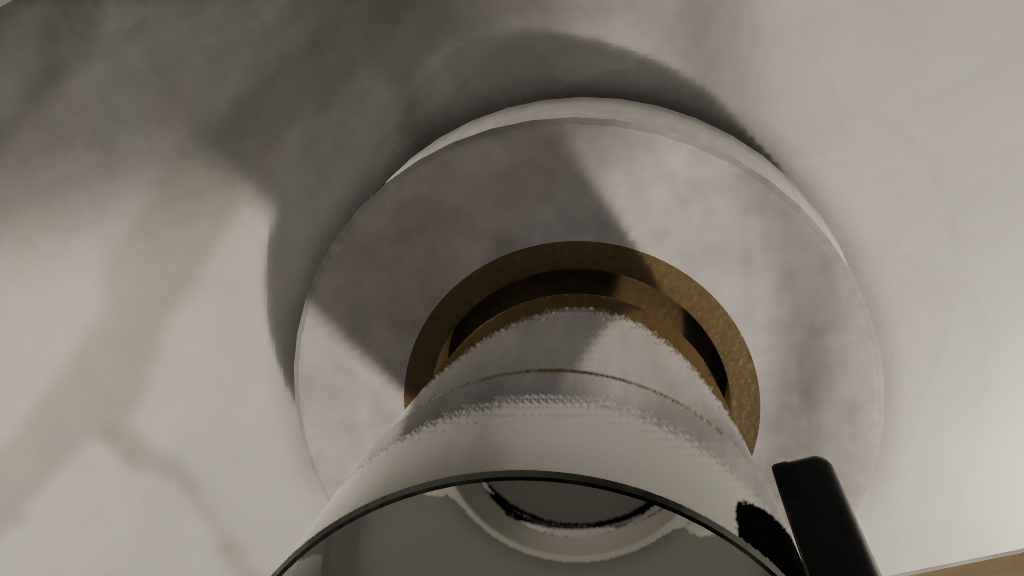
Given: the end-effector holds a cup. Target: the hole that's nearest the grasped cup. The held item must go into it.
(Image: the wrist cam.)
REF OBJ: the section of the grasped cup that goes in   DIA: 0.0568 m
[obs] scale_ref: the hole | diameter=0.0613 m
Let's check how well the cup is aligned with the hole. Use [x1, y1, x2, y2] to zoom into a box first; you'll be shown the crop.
[350, 16, 910, 576]
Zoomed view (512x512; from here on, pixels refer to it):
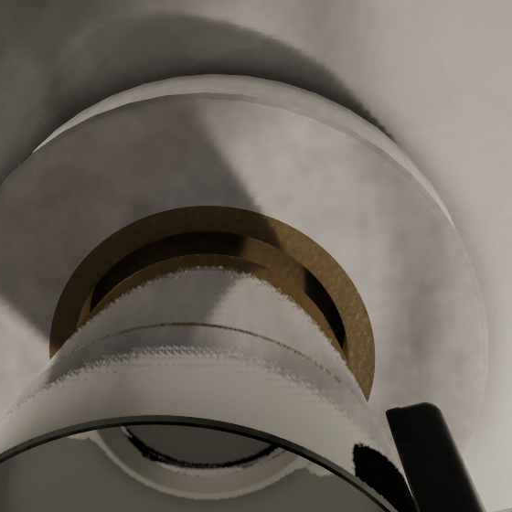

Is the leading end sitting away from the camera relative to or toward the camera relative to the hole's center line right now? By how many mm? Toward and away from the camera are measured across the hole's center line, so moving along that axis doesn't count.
Toward, 5 mm

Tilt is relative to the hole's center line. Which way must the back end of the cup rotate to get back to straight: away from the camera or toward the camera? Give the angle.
Away from the camera, 4°

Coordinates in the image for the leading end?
(207, 372)

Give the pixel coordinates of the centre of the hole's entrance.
(208, 361)

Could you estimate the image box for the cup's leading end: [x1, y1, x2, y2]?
[92, 261, 324, 476]

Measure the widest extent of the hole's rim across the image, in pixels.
275 px

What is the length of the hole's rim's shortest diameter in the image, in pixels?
247 px

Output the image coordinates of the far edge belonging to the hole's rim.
(186, 478)

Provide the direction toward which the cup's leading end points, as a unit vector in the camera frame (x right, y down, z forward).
[0.10, -0.27, 0.96]

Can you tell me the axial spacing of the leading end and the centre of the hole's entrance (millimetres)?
15 mm

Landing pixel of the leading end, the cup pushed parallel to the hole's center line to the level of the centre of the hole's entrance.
(212, 342)
